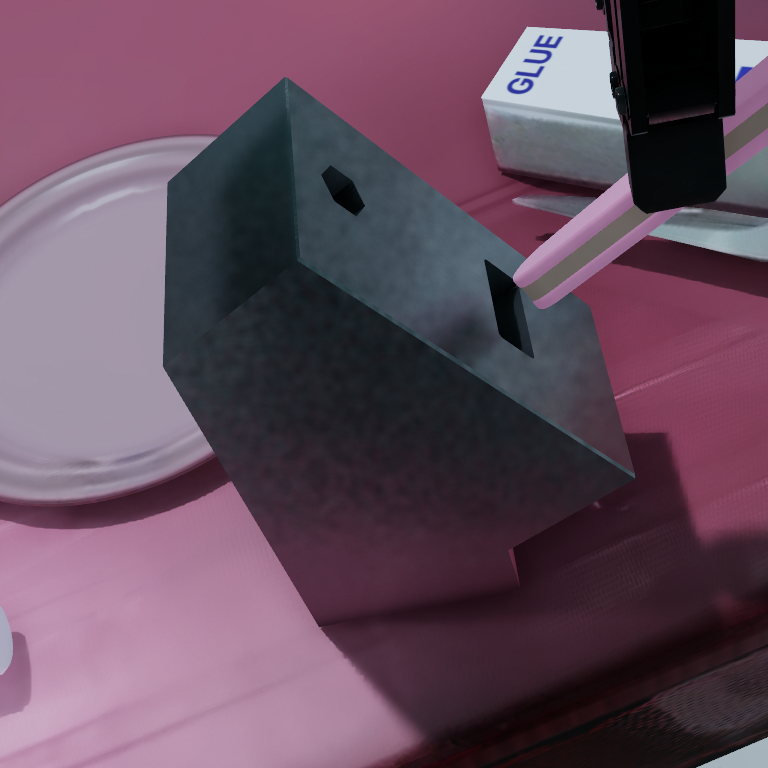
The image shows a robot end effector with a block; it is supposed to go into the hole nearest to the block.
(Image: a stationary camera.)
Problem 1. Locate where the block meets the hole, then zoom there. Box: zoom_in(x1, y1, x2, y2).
zoom_in(378, 50, 768, 440)
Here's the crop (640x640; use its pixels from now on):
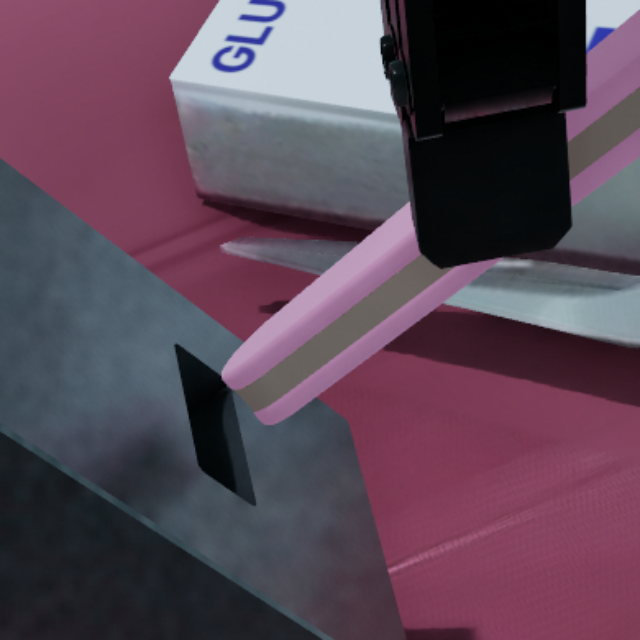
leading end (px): (243, 395)
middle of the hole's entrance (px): (214, 423)
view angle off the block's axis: 67 deg
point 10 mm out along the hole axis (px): (271, 385)
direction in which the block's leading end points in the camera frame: [-0.67, 0.54, 0.51]
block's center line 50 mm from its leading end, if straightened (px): (551, 184)
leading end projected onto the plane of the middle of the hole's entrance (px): (210, 418)

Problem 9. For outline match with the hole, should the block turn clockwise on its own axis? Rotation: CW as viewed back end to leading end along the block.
no

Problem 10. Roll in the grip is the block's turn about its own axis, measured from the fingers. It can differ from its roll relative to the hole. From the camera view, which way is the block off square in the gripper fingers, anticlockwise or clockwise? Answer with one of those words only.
clockwise

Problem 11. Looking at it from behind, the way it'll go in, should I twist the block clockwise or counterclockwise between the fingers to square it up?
counterclockwise

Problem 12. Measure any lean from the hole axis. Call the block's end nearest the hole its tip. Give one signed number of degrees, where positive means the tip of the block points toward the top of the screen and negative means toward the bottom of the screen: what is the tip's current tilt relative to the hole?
-4

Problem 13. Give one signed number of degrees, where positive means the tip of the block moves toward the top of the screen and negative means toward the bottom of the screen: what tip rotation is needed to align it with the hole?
4

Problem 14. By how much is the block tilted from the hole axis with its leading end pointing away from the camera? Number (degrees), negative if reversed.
1
